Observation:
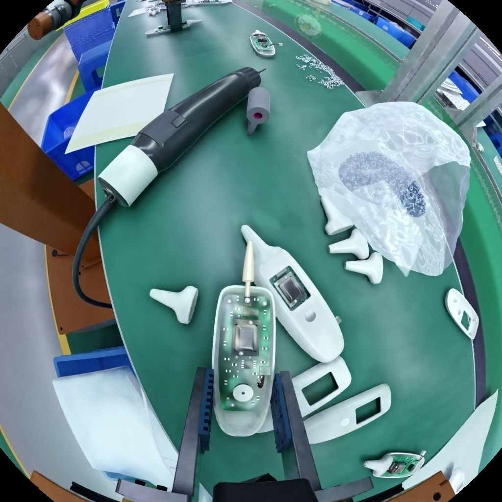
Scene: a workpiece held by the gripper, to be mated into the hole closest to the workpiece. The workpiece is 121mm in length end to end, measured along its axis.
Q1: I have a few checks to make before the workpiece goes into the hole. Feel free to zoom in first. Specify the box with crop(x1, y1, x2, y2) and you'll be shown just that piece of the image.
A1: crop(110, 90, 340, 320)
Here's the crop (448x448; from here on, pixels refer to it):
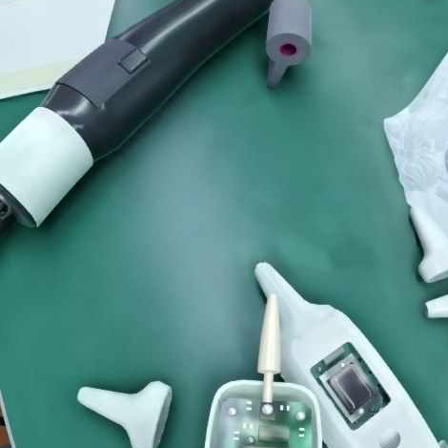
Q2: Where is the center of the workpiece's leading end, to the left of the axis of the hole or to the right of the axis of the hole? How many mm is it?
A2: 0.4 mm left
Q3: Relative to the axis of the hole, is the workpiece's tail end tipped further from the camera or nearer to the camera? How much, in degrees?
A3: 4.5 deg nearer
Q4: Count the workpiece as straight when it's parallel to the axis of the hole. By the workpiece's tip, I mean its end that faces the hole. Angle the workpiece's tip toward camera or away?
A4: toward
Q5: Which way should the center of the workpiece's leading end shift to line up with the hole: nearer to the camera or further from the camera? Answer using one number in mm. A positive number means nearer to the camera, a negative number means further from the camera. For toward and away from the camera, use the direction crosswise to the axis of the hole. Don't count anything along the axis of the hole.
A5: -3.6
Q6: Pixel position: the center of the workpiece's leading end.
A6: (272, 295)
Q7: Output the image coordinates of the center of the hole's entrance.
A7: (288, 49)
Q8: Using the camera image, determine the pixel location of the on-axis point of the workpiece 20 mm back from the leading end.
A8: (269, 357)
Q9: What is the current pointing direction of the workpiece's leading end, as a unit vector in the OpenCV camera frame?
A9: [0.05, -0.94, 0.33]
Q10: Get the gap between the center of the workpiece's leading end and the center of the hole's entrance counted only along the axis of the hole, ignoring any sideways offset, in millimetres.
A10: 118.4
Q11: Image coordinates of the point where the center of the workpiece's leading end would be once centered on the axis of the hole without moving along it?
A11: (273, 298)
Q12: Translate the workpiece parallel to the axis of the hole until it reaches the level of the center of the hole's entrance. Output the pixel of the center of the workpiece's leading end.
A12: (287, 44)
